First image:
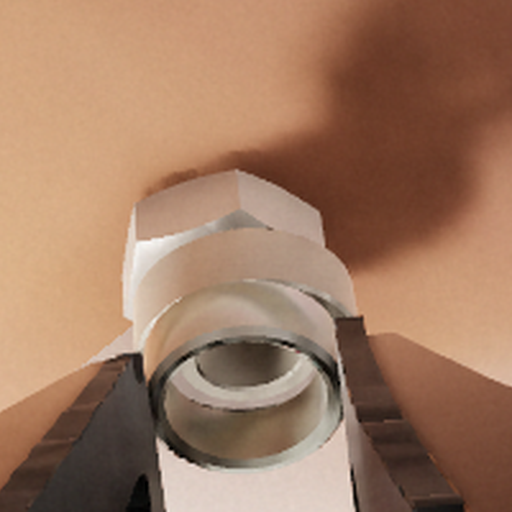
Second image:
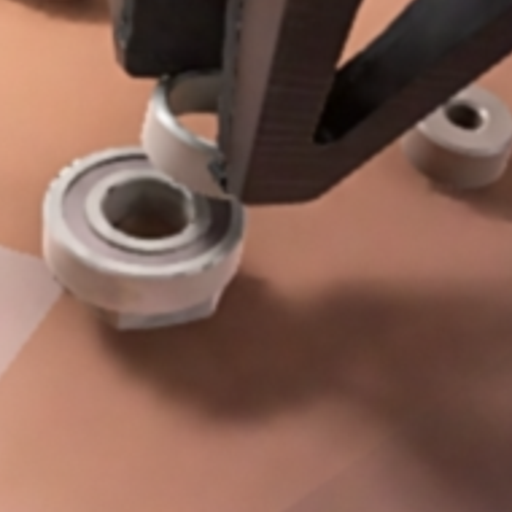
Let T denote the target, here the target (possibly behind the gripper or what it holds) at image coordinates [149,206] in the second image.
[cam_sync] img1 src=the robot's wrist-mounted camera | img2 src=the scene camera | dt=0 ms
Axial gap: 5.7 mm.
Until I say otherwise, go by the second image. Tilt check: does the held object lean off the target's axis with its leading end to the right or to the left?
Left
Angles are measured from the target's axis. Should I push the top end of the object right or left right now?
Left
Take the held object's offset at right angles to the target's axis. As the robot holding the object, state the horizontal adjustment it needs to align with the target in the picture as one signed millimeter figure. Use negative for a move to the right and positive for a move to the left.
+7.0 mm
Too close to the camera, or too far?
Too far.
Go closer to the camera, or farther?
Closer.
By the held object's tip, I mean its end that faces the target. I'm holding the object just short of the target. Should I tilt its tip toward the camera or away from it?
Away from the camera.
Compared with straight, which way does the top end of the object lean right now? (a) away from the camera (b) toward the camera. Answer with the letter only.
a
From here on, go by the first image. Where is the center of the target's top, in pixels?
(249, 358)
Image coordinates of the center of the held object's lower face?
(243, 351)
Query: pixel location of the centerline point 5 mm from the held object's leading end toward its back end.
(245, 390)
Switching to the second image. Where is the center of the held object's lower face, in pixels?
(220, 154)
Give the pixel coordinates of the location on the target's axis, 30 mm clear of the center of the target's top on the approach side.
(168, 1)
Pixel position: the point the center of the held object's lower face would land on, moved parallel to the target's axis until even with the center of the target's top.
(216, 187)
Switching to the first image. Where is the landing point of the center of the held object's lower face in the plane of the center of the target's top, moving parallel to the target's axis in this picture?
(238, 302)
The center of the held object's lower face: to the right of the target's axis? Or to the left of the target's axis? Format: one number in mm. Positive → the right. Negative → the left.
-0.5
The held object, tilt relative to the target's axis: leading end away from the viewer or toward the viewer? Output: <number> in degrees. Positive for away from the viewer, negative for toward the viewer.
8
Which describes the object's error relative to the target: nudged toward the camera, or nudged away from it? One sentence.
It's nudged toward the camera.
